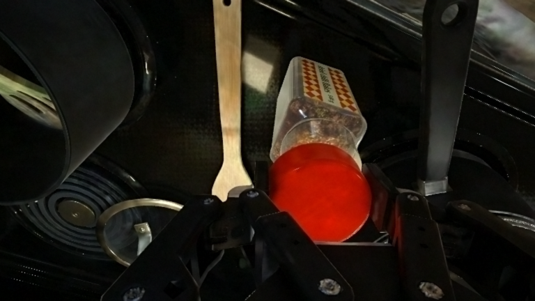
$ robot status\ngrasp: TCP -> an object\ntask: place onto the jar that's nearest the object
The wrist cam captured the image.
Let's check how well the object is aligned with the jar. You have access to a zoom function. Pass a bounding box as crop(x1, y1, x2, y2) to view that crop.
crop(220, 100, 390, 270)
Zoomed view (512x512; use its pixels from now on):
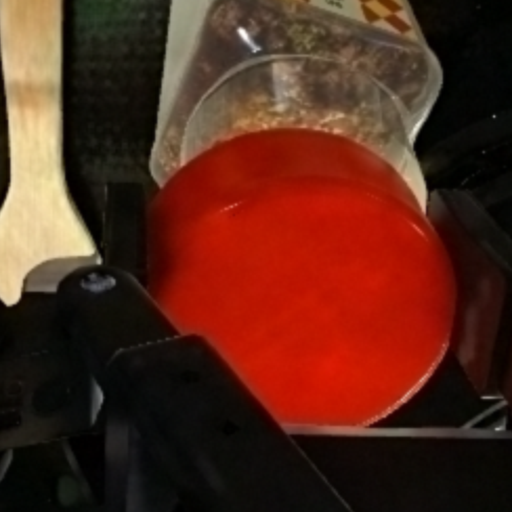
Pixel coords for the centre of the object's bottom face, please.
(279, 261)
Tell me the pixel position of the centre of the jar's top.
(301, 213)
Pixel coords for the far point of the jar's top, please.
(311, 303)
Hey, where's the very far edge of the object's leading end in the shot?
(297, 377)
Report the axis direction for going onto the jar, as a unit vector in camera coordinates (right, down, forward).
[0.06, -0.55, 0.83]
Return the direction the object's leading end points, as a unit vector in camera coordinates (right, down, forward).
[-0.02, -0.40, 0.92]
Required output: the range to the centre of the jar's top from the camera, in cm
18.6 cm
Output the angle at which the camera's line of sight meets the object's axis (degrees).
31.9
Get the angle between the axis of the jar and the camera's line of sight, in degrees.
37.8
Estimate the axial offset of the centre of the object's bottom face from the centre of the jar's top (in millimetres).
13.9
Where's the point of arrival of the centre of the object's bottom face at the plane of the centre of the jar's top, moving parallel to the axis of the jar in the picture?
(275, 217)
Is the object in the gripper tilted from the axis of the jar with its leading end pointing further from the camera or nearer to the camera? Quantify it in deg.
9.2° further
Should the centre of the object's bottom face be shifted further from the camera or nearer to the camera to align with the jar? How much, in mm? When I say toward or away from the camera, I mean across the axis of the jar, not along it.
0.3 mm nearer
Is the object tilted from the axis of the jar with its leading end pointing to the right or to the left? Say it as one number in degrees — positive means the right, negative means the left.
-6.3
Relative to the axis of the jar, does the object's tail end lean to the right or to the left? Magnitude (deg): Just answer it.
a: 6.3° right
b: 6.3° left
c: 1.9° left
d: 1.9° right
a
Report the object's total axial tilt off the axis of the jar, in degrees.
11.1
